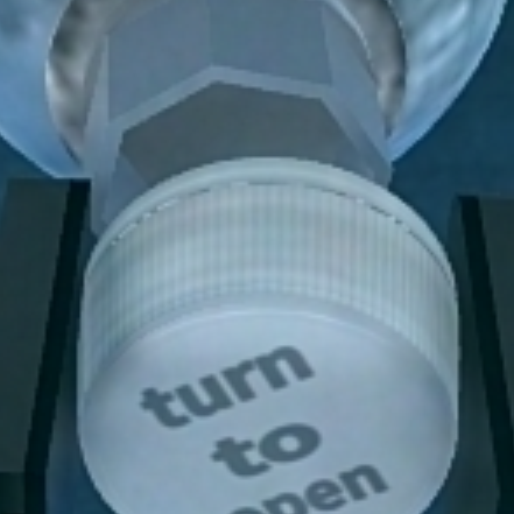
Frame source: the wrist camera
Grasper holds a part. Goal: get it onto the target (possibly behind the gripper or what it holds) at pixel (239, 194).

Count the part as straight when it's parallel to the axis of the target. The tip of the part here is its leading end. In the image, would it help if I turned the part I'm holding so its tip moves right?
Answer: No
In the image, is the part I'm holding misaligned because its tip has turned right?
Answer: Yes
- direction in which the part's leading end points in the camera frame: [0.04, -0.60, 0.80]
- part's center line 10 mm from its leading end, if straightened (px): [276, 387]
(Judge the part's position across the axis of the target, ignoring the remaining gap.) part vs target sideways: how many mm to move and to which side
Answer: 1.4 mm, left
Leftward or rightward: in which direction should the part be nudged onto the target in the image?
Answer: Leftward
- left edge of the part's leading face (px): [82, 319]
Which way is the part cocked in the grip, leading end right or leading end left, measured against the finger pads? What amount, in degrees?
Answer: 0 deg
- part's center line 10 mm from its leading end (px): [267, 388]
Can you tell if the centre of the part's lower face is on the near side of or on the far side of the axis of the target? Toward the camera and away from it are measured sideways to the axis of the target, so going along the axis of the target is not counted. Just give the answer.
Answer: far side
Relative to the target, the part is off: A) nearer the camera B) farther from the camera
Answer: B
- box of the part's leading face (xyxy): [81, 155, 456, 446]
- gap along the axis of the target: 0.0048 m
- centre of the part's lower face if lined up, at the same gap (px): [242, 228]
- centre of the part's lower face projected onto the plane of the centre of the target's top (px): [264, 274]
